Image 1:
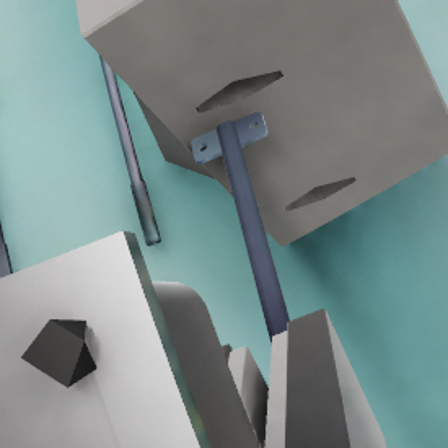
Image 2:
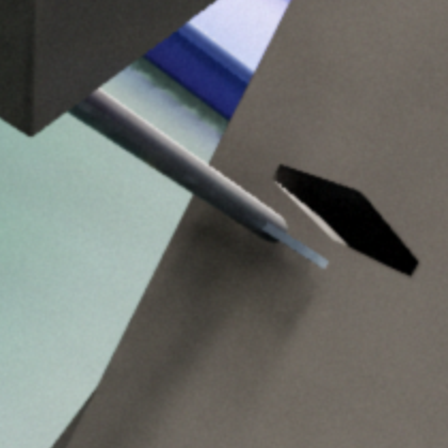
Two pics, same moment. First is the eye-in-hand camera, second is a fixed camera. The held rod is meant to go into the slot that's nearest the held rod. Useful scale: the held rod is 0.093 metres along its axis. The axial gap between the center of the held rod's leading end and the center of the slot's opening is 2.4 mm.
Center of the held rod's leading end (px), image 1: (225, 125)
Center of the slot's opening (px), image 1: (238, 90)
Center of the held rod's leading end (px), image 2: (270, 227)
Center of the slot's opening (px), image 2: (346, 215)
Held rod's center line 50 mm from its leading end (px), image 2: (107, 116)
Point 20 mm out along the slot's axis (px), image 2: (308, 182)
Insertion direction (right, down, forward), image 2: [0.20, 0.10, 0.98]
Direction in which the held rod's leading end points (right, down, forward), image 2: [0.26, 0.13, 0.96]
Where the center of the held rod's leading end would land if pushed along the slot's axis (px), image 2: (275, 230)
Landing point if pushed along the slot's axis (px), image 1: (222, 119)
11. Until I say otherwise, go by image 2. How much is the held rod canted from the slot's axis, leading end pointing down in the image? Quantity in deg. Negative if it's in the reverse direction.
+2
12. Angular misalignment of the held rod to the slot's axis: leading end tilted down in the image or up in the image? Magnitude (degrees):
Down, 2°
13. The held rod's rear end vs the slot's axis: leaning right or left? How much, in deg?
Left, 3°
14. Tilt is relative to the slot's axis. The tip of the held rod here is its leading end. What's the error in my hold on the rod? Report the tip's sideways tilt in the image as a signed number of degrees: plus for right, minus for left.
3°
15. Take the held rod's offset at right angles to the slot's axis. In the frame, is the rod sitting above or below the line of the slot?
Below
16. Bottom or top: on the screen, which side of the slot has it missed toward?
bottom
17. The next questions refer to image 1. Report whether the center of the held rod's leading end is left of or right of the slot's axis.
Left
